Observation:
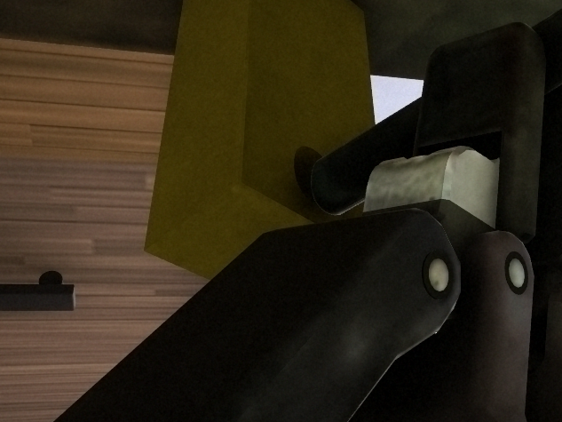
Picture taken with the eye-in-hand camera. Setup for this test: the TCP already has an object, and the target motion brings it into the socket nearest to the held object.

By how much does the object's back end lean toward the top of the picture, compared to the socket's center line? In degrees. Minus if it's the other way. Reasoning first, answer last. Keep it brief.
Leading end at (323,190)
50 mm back along its center line: (523,69)
If it were straight, that would be at (520,59)
The difference has a component of 8.8 px toward the bottom of the picture
At about 5.58 px/mm, that's 8.8 / 5.58 = 1.6 mm
Its back end leans asin(1.6 / 50) = 2° that way, so its leading end points toward the top of the picture
So: -2
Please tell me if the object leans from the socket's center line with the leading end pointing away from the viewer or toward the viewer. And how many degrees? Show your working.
If it were straight, the object would be seen about 58° from end-on
It's seen about 56° from end-on
Its back end leans 58 - 56 = 2° toward the viewer, so its leading end points away from the viewer
So: 2° away
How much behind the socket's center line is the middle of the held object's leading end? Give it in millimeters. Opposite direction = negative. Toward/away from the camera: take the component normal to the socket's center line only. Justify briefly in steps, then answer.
Leading end at (323,190), socket at (315,177)
Gap along the axis ≈ 3.9 mm
Pushed straight in, it lands at (310,199)
Its miss has a component of 17.0 px toward the viewer
Scale that way ≈ 2.59 px/mm
Offset = 17.0 / 2.59 = 6.6 mm
So: -6.6
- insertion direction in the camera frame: [-0.76, 0.50, 0.41]
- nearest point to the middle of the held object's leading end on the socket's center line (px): (328,168)
